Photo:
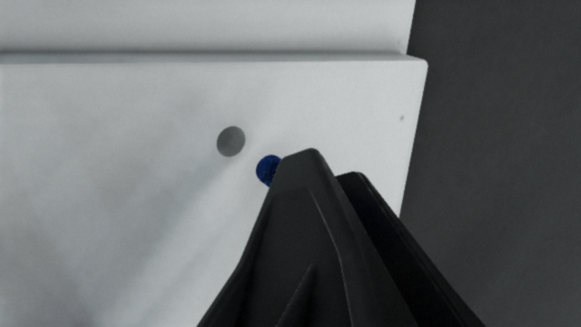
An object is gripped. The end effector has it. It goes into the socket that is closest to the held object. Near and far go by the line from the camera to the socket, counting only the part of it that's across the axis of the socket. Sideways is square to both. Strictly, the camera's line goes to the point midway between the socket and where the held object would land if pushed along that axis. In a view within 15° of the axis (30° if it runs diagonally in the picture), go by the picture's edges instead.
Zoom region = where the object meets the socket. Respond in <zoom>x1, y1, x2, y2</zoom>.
<zoom>210, 90, 310, 190</zoom>
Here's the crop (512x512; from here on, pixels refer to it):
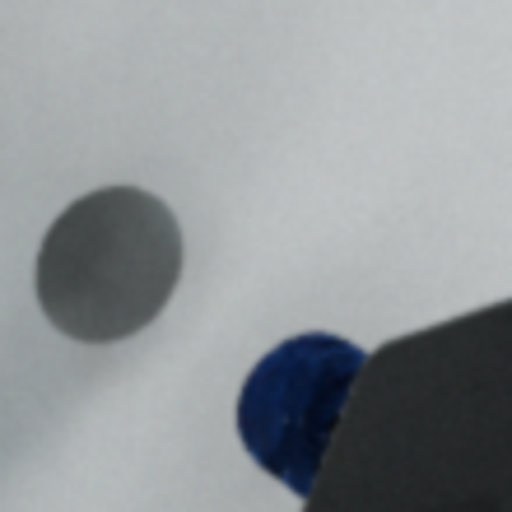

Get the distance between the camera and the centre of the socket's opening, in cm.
15.6 cm

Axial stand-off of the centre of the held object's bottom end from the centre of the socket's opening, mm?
14.5 mm

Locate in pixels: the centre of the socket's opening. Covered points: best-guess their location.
(111, 265)

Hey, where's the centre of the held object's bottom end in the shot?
(302, 402)

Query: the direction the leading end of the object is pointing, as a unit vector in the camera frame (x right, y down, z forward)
[-0.46, -0.28, 0.85]

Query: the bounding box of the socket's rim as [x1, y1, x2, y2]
[38, 188, 182, 340]

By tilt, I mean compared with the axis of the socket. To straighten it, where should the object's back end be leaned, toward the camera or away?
It should be leaned away from the camera.

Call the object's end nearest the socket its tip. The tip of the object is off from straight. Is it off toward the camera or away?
away

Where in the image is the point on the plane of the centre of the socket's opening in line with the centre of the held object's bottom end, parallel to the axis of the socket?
(170, 312)

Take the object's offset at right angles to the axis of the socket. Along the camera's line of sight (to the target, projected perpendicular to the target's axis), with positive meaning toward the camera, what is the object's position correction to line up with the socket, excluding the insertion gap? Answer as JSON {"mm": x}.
{"mm": 5.1}

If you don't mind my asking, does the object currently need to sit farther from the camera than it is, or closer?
closer

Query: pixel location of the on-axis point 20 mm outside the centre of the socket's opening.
(297, 391)
